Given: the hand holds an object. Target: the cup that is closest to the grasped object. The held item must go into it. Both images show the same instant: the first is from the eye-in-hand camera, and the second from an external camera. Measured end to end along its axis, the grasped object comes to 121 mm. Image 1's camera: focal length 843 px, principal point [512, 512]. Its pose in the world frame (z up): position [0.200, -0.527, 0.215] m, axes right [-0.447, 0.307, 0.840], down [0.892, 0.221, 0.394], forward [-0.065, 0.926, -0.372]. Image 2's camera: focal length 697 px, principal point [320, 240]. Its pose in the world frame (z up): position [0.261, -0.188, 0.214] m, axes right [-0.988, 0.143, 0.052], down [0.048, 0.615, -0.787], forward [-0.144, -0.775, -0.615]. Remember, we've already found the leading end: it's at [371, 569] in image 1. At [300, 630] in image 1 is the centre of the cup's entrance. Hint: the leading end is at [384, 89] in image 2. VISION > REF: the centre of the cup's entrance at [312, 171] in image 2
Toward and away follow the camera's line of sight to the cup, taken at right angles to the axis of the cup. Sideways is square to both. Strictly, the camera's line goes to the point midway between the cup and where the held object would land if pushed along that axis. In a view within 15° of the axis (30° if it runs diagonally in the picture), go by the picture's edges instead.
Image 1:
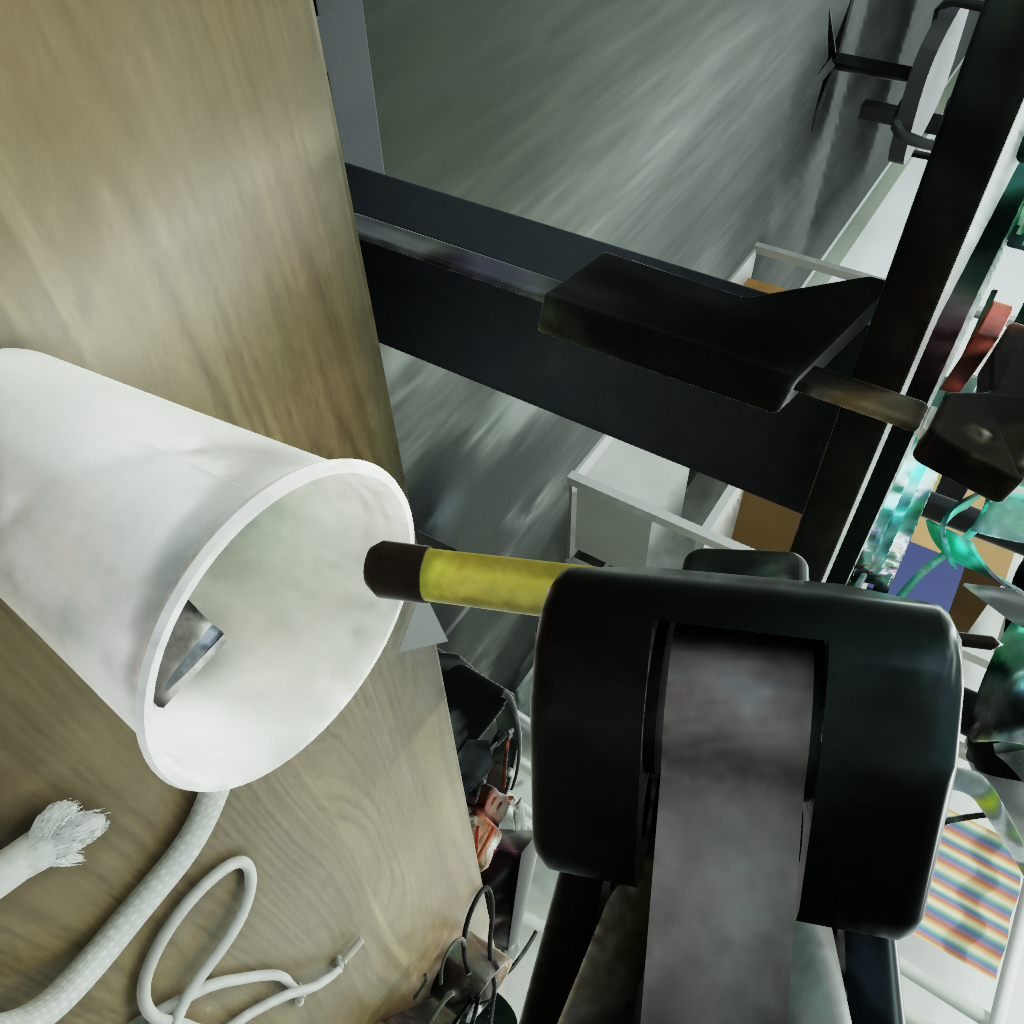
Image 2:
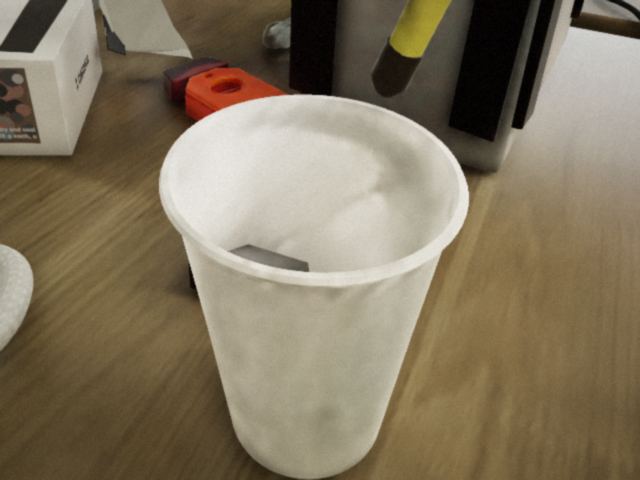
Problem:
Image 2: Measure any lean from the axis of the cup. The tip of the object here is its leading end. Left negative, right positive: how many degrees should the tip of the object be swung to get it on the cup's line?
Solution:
18°

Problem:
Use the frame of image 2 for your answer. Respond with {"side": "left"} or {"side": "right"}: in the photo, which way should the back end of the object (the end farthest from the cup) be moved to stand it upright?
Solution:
{"side": "left"}

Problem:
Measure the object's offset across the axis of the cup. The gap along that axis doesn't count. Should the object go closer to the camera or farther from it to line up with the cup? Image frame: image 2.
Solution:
Closer

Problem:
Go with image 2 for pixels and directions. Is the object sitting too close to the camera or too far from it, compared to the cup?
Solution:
Too far

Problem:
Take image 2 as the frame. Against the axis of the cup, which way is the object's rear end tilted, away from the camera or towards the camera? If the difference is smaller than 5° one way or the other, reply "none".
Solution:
none

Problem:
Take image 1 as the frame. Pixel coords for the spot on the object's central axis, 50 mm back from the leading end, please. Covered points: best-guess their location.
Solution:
[600, 603]

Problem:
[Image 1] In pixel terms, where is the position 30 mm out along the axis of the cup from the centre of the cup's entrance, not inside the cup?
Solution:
[399, 690]

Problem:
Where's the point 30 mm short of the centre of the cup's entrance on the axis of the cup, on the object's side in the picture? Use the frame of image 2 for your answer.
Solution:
[318, 71]

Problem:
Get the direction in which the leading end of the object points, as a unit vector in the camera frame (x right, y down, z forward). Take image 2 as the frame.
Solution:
[-0.36, 0.71, 0.61]

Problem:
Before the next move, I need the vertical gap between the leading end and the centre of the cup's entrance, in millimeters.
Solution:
17.6 mm

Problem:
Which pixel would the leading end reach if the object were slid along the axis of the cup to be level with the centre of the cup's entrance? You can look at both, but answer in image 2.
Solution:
[378, 142]

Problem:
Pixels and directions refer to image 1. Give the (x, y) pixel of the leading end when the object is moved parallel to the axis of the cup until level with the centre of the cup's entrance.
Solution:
[309, 536]
